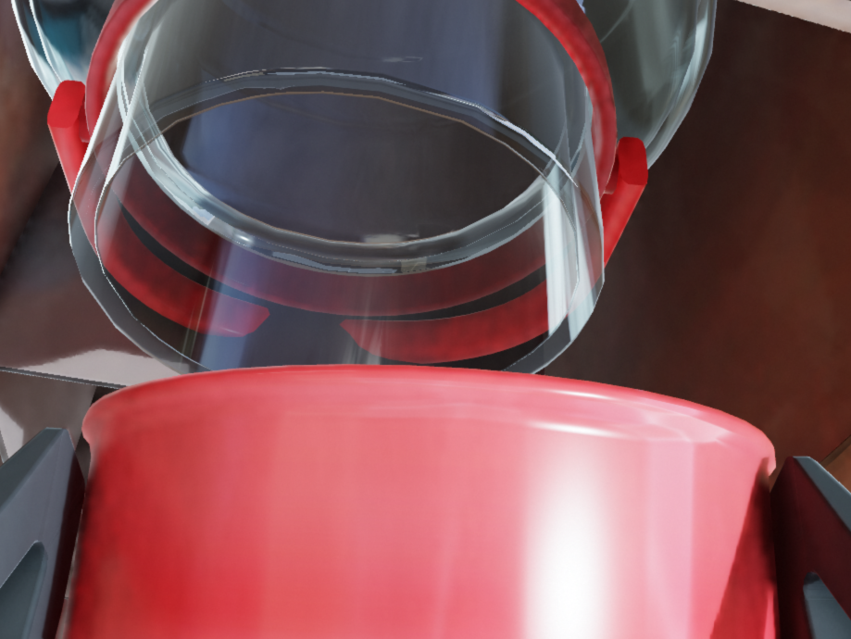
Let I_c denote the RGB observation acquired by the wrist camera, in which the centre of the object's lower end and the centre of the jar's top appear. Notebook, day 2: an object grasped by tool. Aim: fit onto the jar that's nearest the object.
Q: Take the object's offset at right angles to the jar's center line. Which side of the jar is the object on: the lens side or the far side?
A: the far side
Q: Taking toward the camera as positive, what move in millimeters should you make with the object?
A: 3 mm
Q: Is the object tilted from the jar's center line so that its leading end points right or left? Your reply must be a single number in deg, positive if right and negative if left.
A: 0
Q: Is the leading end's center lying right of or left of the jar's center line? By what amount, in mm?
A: Right, 17 mm
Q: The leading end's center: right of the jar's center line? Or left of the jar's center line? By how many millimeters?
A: Right, 17 mm
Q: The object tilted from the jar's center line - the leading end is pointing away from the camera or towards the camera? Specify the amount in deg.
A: Towards, 18°
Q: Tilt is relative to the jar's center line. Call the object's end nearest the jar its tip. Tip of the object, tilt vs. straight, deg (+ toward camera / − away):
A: 18°
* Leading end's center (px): (423, 452)
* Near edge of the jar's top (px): (338, 75)
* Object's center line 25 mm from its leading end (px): (417, 609)
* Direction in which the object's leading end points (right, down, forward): [0.05, -0.94, 0.35]
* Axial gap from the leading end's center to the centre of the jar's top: 32 mm
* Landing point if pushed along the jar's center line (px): (428, 302)
